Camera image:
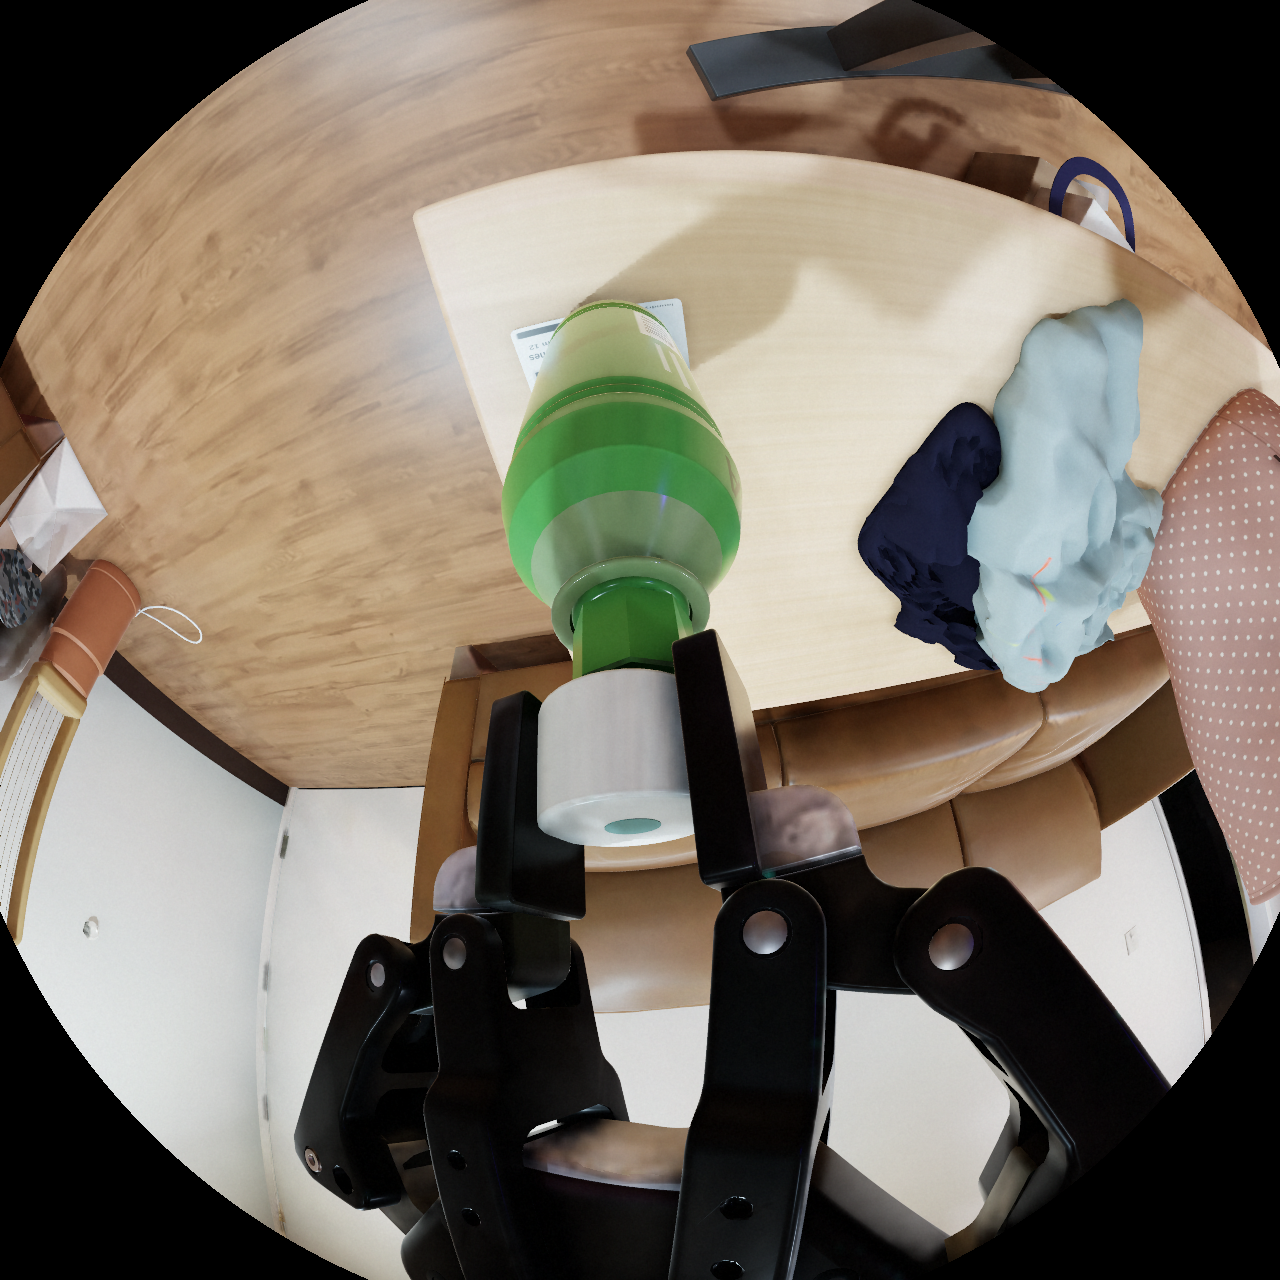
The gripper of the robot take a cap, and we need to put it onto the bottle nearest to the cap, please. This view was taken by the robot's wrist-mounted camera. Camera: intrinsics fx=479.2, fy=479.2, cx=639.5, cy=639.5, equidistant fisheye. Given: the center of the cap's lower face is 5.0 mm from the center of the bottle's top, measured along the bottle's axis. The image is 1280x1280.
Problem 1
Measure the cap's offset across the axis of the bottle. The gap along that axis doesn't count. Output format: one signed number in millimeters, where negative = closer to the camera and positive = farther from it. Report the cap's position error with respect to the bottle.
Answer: -2.2

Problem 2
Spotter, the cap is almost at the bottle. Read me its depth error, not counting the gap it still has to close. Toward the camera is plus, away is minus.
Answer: +2.2 mm

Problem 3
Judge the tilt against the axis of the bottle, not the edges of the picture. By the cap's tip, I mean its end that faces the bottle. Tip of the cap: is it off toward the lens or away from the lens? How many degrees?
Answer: Toward the lens, 1.7°

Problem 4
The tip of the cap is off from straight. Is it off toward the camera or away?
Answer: toward

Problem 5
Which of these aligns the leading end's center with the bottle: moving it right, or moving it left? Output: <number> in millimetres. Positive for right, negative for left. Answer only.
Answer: 2.8

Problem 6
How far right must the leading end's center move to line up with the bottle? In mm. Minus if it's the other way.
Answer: 2.8
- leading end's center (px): [623, 714]
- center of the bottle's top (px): [637, 695]
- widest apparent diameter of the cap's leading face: 168 px
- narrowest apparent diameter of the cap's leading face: 83 px
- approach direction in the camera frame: [-0.07, -0.77, 0.63]
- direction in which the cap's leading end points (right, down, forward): [-0.09, -0.79, 0.61]
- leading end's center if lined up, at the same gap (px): [639, 719]
